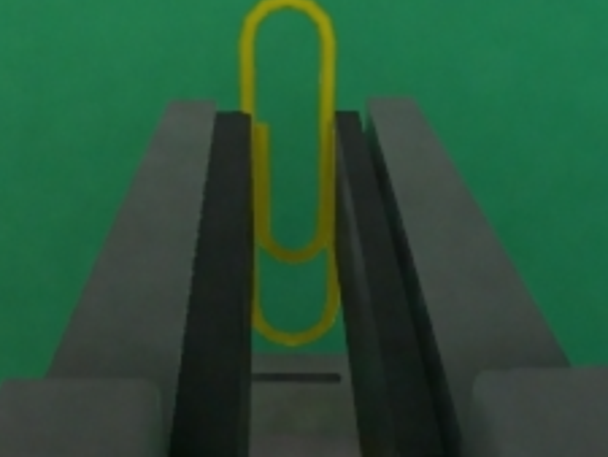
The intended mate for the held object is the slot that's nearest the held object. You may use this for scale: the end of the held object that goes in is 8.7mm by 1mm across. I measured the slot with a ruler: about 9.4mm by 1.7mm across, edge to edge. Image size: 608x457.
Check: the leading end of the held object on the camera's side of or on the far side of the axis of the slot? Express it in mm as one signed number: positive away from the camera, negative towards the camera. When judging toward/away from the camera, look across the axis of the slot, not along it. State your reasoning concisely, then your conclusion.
Leading end at [292, 345], slot at [294, 377]
Gap along the axis ≈ 5.3 mm
Pushed straight in, it lands at [291, 393]
Its miss has a component of 15.6 px towards the camera
Scale that way ≈ 5.59 px/mm
Offset = 15.6 / 5.59 = 2.8 mm
Answer: -2.8
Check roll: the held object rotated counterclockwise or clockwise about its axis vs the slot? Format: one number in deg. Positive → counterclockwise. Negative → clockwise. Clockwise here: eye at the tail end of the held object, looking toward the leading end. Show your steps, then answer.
Across its leading end, its midline runs from [260, 345] to [323, 346]
Matched to the slot, that would run from [260, 345] to [323, 345]
So it's rolled about 1° clockwise
Answer: -1
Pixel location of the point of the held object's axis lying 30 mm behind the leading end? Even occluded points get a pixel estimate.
[293, 26]
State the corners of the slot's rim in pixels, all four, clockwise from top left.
[247, 372], [341, 373], [342, 382], [247, 382]
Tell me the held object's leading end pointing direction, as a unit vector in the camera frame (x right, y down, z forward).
[0.00, 0.91, 0.41]
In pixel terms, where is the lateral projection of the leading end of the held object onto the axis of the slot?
[295, 331]
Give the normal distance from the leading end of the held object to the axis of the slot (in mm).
2.8 mm
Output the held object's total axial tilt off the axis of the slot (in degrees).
1 degree
